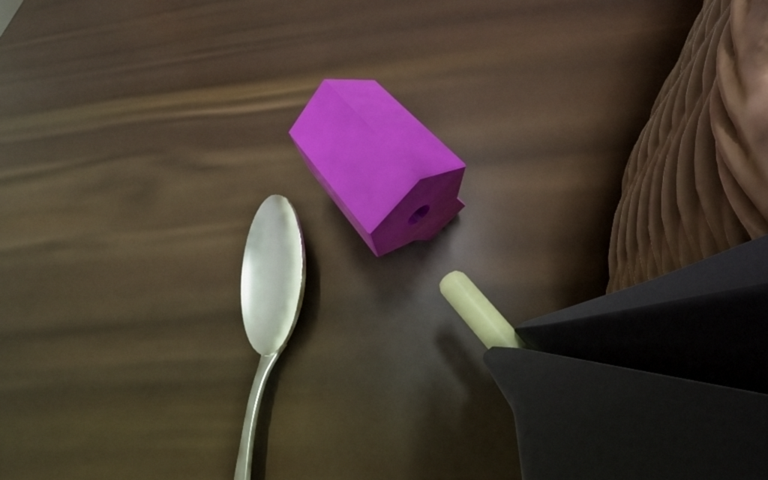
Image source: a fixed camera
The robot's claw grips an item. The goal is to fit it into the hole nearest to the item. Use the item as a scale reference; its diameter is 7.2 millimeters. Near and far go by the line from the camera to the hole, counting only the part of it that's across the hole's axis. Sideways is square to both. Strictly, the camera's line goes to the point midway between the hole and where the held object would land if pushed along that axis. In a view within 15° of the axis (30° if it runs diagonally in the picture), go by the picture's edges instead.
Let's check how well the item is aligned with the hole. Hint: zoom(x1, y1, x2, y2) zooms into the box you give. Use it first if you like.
zoom(340, 120, 560, 340)
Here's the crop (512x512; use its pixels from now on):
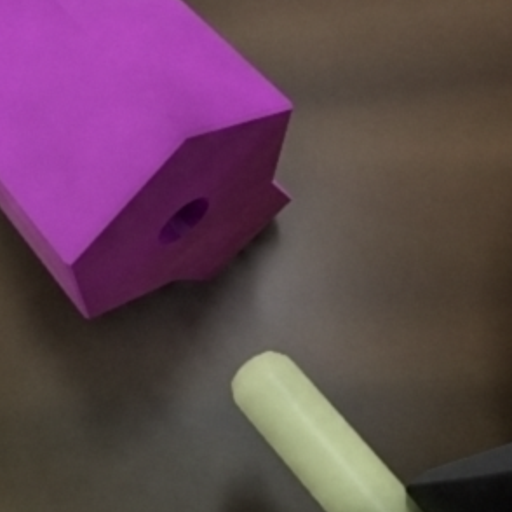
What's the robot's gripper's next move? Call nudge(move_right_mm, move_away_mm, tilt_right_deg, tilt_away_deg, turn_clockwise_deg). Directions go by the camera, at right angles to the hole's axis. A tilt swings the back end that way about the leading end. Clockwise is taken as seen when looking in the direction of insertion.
nudge(5.1, 3.1, 0, 6, 0)
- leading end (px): (248, 364)
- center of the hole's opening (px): (183, 221)
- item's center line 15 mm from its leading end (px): (349, 482)
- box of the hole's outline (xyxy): [157, 197, 209, 244]
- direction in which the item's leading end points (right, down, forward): [-0.56, -0.70, 0.45]
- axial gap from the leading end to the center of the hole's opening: 18.2 mm
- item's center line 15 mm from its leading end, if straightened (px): (349, 482)
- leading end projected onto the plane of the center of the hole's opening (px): (145, 243)
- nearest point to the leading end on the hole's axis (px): (287, 337)
